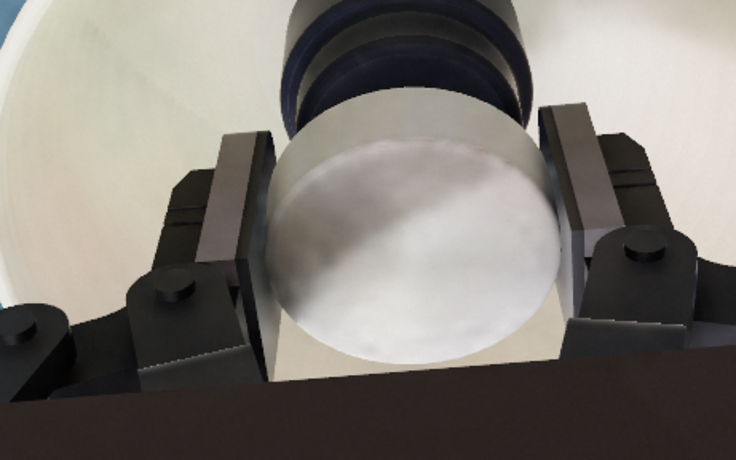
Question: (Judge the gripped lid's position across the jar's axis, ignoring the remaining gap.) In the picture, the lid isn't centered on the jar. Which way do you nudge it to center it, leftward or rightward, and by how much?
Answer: Rightward, 0.6 mm

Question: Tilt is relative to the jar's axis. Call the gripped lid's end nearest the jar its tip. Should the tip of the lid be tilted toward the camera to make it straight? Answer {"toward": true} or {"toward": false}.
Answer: {"toward": false}

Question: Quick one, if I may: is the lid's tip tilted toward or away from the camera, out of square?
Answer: Toward
